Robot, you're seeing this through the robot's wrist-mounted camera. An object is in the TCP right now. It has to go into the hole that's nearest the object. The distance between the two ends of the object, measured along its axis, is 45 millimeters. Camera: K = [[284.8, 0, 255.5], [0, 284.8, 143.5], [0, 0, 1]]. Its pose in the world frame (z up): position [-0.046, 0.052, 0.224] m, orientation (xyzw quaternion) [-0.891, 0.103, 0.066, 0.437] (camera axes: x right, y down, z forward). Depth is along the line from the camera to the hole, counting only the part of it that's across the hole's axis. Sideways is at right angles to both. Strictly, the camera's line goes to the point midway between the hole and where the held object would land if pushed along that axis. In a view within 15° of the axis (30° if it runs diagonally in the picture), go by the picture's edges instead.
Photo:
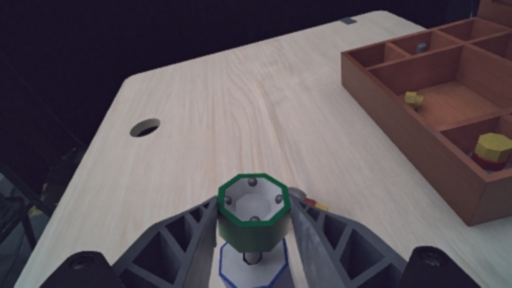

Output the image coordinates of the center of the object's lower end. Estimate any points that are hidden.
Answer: x=252, y=259

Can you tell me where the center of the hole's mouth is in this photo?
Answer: x=252, y=255

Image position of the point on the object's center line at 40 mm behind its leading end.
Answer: x=253, y=205

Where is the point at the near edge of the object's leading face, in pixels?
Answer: x=254, y=264

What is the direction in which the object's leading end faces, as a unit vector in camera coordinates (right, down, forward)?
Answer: [-0.02, 0.81, 0.58]

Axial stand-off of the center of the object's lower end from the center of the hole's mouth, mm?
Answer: 1.3 mm

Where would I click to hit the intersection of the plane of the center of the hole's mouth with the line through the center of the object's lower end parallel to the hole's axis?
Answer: x=252, y=260

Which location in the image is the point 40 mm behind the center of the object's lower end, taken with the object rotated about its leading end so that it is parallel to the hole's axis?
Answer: x=232, y=210

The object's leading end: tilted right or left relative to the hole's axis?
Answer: Left

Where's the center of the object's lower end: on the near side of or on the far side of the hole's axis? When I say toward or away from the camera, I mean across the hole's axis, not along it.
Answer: Near side

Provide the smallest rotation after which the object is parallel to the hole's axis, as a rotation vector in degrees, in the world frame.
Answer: [1, -13, 0]

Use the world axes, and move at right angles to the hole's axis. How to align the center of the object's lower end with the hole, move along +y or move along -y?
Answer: +y

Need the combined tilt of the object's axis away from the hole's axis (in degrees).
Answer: 13°
